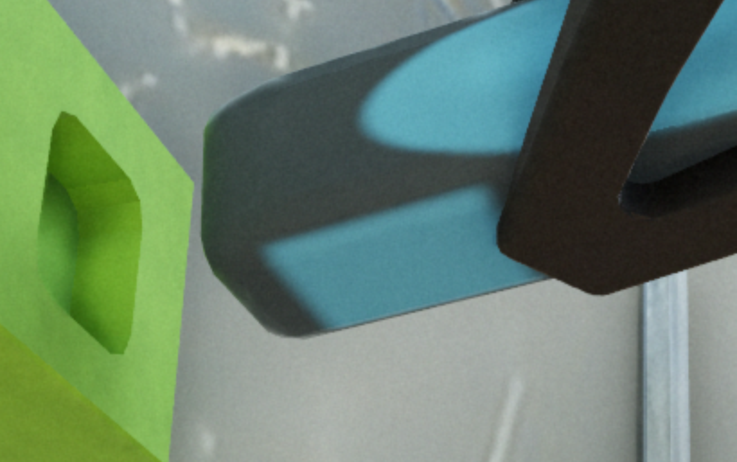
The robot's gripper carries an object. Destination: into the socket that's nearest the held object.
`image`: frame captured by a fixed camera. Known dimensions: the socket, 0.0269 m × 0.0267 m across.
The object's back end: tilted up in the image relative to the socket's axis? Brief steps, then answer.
Leading end at (231, 229)
50 mm back along its center line: (624, 119)
If it were straight, that would be at (635, 169)
The difference has a component of 50.9 px up in the image
At about 8.81 px/mm, that's 50.9 / 8.81 = 5.8 mm
Its back end leans asin(5.8 / 50) = 7° that way, so its leading end points down in the image
Answer: yes
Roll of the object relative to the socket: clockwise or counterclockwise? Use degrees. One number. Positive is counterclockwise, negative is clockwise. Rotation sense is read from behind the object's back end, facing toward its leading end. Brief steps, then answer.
Across its leading end, its midline runs from (229, 306) to (232, 157)
Matched to the socket, that would run from (232, 309) to (230, 154)
So it's rolled about 4° clockwise
Answer: -4
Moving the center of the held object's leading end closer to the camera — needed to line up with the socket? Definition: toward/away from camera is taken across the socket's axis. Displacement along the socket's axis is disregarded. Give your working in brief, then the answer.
Leading end at (231, 229), socket at (93, 235)
Gap along the axis ≈ 18.9 mm
Pushed straight in, it lands at (99, 249)
Its miss has a component of 4.5 px farther from the camera
Scale that way ≈ 3.37 px/mm
Offset = 4.5 / 3.37 = 1.3 mm
Answer: yes
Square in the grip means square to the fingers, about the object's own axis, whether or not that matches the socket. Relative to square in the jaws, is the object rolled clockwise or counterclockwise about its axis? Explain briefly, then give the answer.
Across its leading end, its midline runs from (229, 306) to (232, 157)
Square in the fingers, that would run from (221, 295) to (240, 168)
So it's rolled about 12° counterclockwise
Answer: counterclockwise
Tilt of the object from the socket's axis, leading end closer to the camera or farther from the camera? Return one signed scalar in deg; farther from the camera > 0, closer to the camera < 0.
+1
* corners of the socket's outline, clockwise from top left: (57, 94), (145, 197), (127, 369), (31, 279)
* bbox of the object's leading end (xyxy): [188, 110, 268, 347]
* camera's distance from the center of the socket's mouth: 20.5 cm
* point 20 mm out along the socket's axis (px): (233, 213)
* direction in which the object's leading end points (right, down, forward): [-0.87, 0.23, 0.43]
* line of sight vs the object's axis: 68°
